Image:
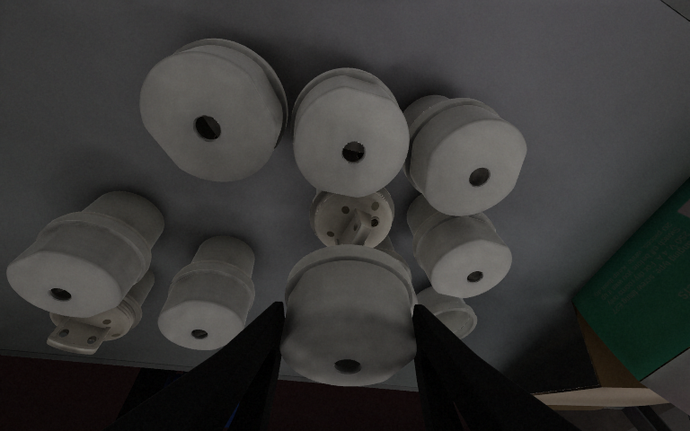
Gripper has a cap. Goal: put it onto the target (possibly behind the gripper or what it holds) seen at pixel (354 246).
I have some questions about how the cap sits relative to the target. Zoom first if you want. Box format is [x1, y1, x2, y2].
[270, 220, 460, 410]
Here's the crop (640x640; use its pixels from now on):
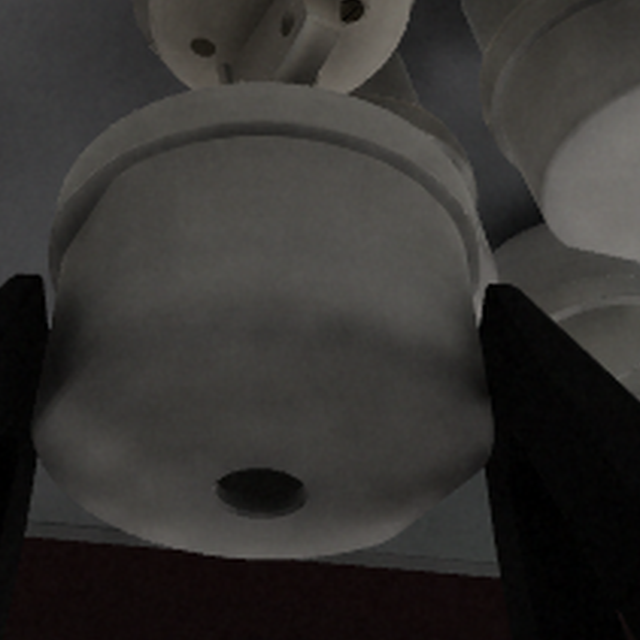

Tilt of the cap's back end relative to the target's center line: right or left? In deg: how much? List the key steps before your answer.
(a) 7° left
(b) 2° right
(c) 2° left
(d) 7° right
Leading end at [264, 237]
30 mm back along its center line: [260, 481]
If it were straight, that would be at [298, 478]
The difference has a component of 38.2 px left
At about 10.39 px/mm, that's 38.2 / 10.39 = 3.7 mm
Its back end leans asin(3.7 / 30) = 7° that way, so its leading end points right
Answer: a

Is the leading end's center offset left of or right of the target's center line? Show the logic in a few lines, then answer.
Leading end at [264, 237], target at [285, 90]
Gap along the axis ≈ 26.8 mm
Pushed straight on, it lands at [244, 94]
Its miss has a component of 41.2 px left
Scale that way ≈ 6.91 px/mm
Offset = 41.2 / 6.91 = 6.0 mm
Answer: left
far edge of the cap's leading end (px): [287, 360]
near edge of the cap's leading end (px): [234, 80]
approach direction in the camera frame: [-0.10, -0.56, 0.82]
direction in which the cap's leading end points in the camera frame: [0.02, -0.57, 0.82]
